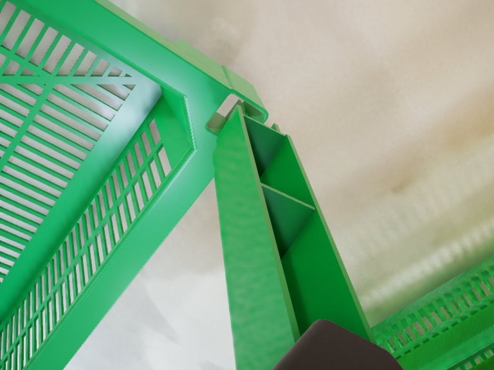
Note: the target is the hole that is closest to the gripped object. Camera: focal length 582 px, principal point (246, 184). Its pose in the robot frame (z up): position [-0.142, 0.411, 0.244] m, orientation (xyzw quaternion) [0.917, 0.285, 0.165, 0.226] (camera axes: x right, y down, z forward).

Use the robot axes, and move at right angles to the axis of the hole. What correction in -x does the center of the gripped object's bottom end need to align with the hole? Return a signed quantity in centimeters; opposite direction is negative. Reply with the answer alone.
-0.1

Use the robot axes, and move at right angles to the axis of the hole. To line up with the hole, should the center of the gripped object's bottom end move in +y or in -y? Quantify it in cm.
0.3 cm -y

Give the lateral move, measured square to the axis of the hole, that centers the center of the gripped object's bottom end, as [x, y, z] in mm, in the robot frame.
[1.2, -3.0, 0.0]

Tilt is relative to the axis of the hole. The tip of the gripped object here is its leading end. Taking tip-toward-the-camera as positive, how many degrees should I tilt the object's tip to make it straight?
4 degrees

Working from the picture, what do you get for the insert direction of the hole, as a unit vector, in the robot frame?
[0.00, 0.00, -1.00]

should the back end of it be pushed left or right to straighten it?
right

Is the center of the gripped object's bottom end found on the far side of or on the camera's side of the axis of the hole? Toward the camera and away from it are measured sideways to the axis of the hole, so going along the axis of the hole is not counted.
Camera's side

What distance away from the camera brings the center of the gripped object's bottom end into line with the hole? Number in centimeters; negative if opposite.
0.3

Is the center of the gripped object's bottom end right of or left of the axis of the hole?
Right

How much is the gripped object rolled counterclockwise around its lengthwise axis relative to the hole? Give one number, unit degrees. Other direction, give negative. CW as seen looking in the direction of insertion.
7

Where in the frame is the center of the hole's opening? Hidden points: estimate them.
(235, 121)

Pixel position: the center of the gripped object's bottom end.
(245, 133)

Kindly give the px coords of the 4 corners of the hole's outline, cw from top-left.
(230, 92), (266, 115), (239, 149), (204, 127)

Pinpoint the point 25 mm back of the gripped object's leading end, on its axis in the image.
(254, 167)

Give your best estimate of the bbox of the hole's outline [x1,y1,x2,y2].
[204, 92, 266, 149]

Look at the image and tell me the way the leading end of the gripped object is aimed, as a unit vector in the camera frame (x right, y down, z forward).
[-0.10, -0.47, 0.87]

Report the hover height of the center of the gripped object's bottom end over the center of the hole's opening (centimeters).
1.7

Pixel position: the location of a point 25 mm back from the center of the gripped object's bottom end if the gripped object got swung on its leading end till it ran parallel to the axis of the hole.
(260, 170)

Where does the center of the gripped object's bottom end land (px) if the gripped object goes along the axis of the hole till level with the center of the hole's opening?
(237, 113)

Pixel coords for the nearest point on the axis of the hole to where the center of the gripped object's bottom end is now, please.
(243, 142)

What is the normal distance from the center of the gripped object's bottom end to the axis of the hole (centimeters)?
0.3
